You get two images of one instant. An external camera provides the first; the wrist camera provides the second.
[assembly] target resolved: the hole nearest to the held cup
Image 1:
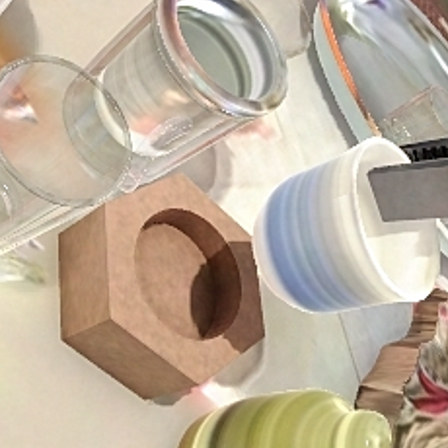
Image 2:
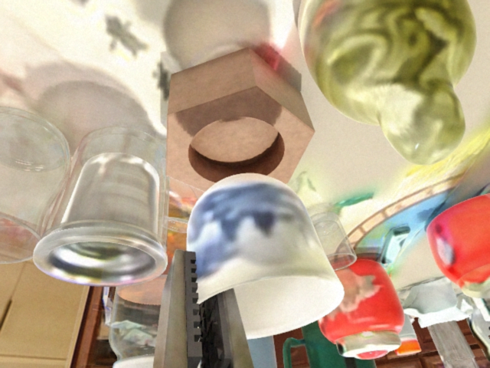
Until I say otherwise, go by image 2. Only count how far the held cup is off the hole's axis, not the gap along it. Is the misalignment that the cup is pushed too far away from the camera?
No

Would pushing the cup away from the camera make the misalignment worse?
No

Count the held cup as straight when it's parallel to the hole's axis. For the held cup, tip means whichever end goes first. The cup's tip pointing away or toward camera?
away

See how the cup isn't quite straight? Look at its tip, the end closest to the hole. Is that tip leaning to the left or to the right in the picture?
Left

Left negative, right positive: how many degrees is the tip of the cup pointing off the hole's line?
-3°
